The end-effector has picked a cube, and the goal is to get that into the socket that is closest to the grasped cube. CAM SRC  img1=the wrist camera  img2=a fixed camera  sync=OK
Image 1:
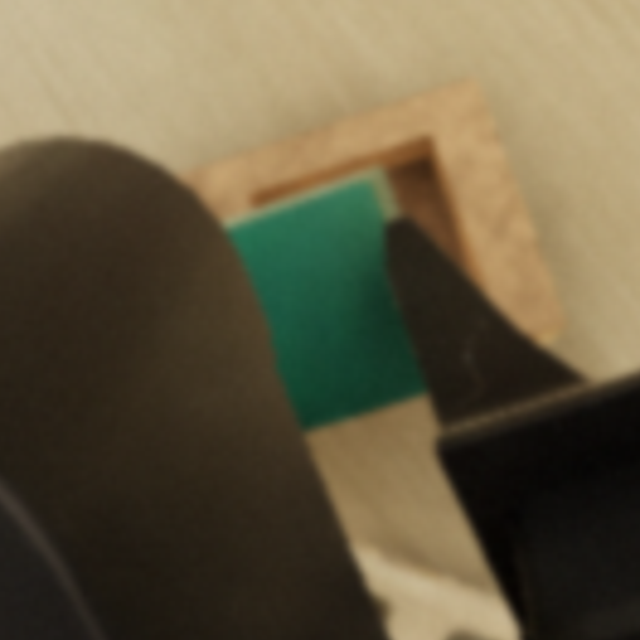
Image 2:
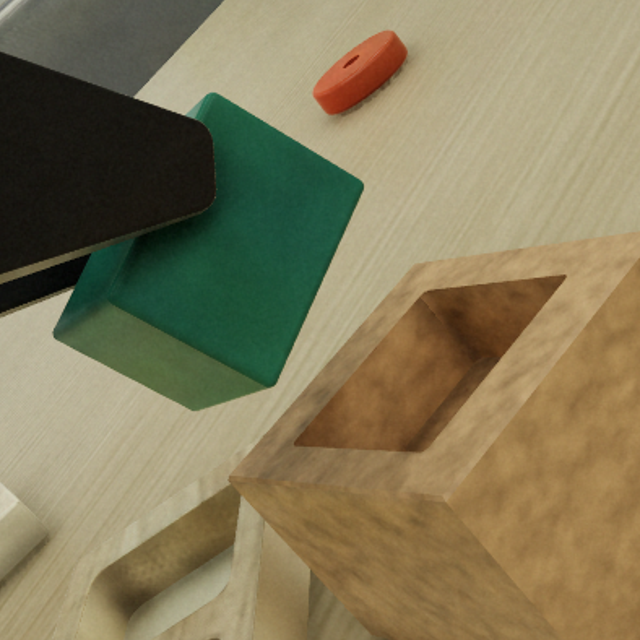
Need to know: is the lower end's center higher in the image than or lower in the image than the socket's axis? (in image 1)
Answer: Lower
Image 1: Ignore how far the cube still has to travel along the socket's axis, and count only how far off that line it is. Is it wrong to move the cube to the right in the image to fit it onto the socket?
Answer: No
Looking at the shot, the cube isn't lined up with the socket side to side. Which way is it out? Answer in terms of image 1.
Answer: Left
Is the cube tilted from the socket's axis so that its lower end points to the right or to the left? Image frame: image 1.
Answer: Right
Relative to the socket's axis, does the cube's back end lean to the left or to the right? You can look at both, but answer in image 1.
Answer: Left
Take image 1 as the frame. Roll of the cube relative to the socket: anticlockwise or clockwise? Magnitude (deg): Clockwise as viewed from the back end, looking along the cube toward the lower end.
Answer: 0°
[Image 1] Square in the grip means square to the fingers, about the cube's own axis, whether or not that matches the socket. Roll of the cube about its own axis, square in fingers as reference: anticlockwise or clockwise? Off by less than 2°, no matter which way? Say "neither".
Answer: neither
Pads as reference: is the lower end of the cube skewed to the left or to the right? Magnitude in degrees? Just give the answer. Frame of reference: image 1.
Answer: 1° left
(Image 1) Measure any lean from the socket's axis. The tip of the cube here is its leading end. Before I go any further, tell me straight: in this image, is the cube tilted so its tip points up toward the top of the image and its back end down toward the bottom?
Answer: Yes
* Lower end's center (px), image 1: (318, 290)
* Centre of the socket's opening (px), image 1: (368, 251)
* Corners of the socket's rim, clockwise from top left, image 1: (245, 195), (431, 133), (493, 309), (301, 373)
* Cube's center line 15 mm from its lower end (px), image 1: (305, 309)
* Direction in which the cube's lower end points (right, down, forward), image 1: [0.18, -0.08, 0.98]
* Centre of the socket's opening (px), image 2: (424, 363)
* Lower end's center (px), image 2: (278, 304)
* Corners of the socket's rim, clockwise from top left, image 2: (424, 290), (569, 273), (424, 452), (290, 445)
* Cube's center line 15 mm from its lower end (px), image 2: (187, 253)
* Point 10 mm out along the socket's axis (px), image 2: (382, 312)
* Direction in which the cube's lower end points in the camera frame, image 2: [0.83, 0.46, 0.33]
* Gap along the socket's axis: 18.8 mm
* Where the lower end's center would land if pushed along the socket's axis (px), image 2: (358, 397)
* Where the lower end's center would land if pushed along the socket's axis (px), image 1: (326, 306)
